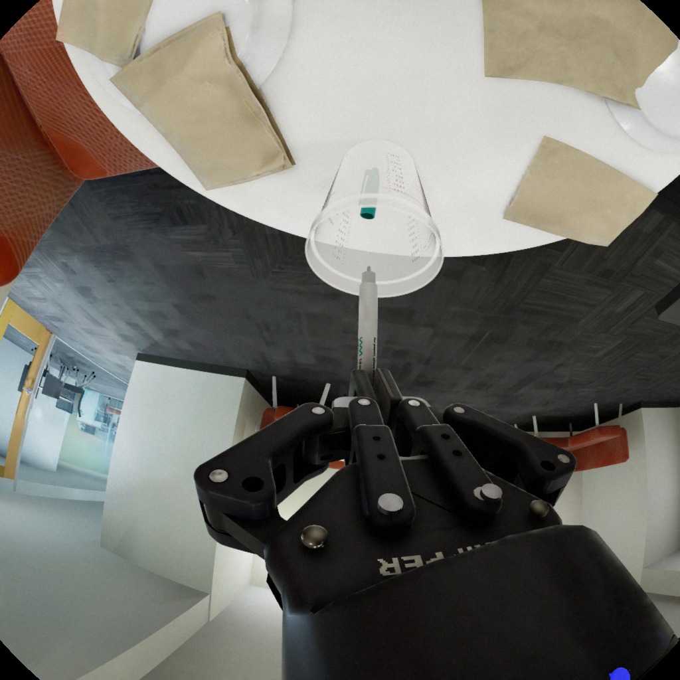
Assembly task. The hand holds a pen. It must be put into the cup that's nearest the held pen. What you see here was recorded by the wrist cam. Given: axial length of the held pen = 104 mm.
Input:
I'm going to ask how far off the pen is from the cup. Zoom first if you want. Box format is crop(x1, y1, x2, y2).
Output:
crop(260, 70, 530, 340)
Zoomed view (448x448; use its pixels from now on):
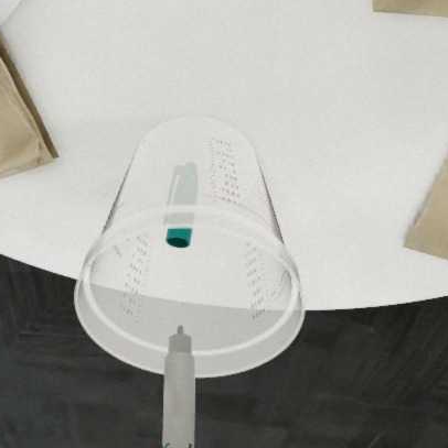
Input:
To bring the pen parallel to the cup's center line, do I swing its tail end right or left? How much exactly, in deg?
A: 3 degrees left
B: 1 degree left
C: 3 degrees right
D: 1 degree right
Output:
A
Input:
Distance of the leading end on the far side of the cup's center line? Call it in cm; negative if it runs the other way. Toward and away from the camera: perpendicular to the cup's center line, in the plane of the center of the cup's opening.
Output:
-0.25
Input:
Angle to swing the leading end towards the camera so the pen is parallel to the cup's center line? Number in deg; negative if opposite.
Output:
-6
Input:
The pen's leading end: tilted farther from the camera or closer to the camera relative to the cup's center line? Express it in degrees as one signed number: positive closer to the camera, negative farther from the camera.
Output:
6
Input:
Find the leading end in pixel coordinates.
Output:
(180,325)
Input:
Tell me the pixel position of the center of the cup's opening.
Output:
(189,314)
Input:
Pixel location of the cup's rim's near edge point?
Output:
(194,228)
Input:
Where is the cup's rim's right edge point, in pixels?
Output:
(299,324)
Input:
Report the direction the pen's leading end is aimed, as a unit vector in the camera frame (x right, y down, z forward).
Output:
[0.05, -0.94, 0.33]
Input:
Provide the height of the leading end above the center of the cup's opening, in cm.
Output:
0.86
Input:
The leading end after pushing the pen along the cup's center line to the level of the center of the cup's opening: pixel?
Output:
(181,309)
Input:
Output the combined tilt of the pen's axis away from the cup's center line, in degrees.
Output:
7
